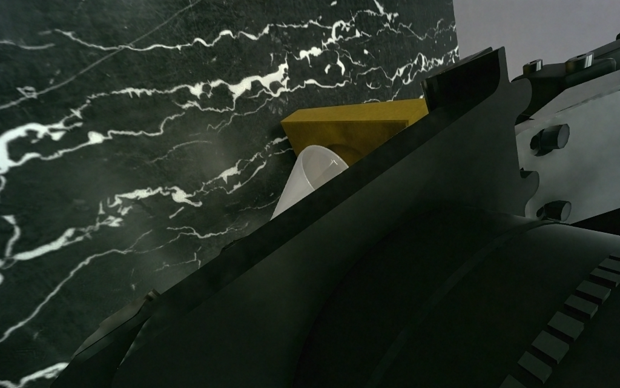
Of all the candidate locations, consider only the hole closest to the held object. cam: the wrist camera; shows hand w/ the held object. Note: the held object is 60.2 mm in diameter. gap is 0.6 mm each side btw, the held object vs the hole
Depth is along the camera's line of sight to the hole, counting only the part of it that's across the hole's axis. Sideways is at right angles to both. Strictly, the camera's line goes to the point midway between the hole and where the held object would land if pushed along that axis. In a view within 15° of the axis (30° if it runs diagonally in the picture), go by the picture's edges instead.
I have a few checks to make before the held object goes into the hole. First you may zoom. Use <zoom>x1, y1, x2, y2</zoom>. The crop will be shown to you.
<zoom>260, 90, 450, 280</zoom>
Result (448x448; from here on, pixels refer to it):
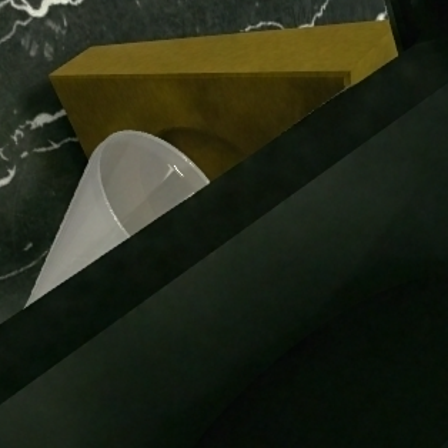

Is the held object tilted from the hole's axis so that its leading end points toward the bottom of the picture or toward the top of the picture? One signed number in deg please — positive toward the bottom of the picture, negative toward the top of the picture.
2

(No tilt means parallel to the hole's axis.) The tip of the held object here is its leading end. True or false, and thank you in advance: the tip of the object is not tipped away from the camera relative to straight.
False

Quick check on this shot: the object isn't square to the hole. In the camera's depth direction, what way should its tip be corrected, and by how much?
Toward the camera, 3°

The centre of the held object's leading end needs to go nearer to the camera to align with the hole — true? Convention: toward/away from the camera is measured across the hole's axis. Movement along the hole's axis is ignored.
yes

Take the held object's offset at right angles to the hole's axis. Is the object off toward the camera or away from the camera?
away from the camera

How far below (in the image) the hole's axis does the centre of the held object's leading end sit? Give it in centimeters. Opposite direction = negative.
-1.2

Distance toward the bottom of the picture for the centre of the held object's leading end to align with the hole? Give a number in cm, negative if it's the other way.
1.2

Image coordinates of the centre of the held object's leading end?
[160, 211]

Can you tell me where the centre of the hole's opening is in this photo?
[213, 214]

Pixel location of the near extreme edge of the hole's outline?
[266, 169]

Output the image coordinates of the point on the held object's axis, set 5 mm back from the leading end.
[150, 219]

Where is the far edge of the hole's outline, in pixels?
[177, 243]

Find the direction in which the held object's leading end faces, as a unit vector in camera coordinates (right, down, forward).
[0.69, -0.59, 0.42]

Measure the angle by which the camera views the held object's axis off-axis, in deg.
58 deg

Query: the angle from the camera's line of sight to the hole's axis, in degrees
57 deg

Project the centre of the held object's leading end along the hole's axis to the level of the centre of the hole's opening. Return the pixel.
[170, 202]
